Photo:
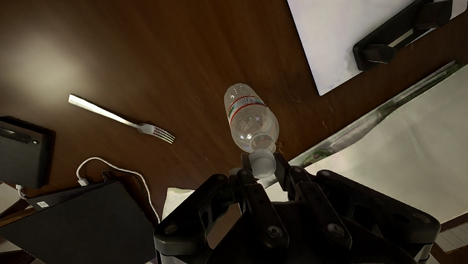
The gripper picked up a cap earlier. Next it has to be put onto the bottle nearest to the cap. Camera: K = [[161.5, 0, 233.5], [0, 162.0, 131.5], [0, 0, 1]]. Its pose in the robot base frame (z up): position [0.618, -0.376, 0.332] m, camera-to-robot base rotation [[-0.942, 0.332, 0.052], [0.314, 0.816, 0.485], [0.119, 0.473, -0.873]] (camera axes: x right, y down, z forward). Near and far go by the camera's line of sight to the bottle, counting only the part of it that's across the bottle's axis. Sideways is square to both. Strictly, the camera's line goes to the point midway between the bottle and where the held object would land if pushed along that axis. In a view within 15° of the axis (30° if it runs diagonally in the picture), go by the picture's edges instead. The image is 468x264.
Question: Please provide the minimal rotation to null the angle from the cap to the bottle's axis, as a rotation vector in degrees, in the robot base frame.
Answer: [-9, -3, 0]
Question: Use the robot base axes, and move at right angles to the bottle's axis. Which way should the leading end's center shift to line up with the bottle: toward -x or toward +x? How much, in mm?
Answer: -x, 8.8 mm
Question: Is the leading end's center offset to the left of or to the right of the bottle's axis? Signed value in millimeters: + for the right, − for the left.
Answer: -9.2
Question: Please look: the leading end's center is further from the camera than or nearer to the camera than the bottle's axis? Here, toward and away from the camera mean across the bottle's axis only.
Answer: further
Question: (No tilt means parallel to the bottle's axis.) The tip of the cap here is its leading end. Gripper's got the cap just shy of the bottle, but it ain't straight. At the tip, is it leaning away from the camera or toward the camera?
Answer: Away
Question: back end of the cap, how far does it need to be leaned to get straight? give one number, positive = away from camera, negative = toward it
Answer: +9°
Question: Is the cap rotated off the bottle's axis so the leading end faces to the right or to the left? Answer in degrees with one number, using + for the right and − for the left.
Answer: 2
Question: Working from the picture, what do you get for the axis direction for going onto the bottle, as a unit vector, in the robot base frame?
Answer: [0.00, 0.00, -1.00]
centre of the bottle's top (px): [264, 149]
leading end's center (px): [260, 161]
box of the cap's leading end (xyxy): [246, 148, 274, 172]
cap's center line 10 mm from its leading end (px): [262, 166]
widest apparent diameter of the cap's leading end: 28 px
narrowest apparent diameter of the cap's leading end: 24 px
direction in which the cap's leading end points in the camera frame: [-0.03, -0.36, 0.93]
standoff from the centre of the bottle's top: 10.4 mm
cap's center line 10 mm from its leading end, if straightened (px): [263, 167]
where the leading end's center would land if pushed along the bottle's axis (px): [258, 155]
